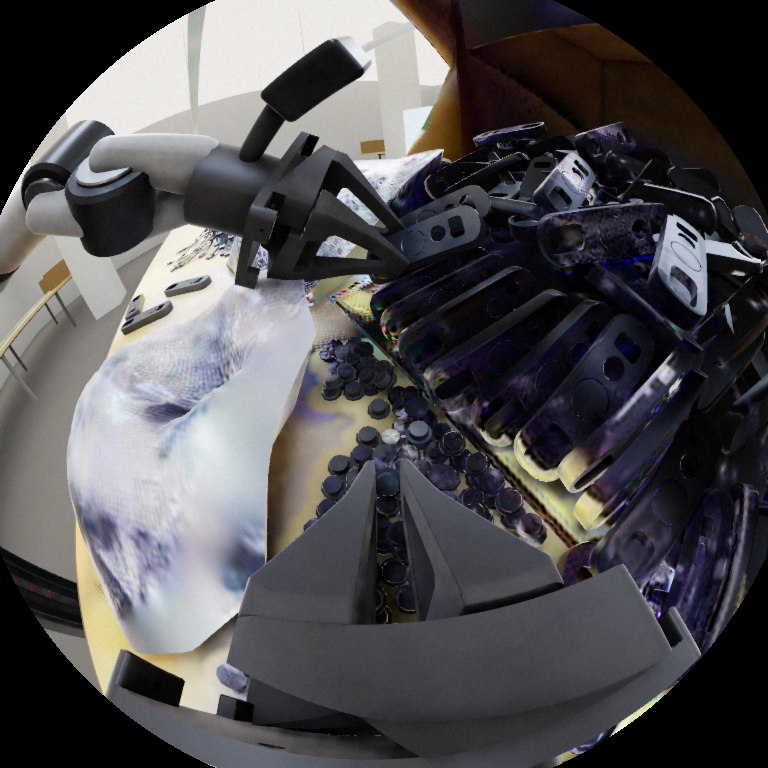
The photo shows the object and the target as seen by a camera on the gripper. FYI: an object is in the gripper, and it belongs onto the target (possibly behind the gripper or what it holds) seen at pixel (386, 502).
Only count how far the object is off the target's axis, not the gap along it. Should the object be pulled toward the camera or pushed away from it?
pulled

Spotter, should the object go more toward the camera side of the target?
Yes

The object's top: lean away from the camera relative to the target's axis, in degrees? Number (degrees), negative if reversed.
-37
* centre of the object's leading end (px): (387, 482)
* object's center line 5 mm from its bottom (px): (388, 485)
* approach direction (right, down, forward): [0.09, 0.68, 0.73]
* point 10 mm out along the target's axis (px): (384, 494)
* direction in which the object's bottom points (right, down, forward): [-0.03, 0.12, 0.99]
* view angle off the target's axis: 20°
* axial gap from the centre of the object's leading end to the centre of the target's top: 6.5 mm
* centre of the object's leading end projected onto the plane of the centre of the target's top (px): (388, 488)
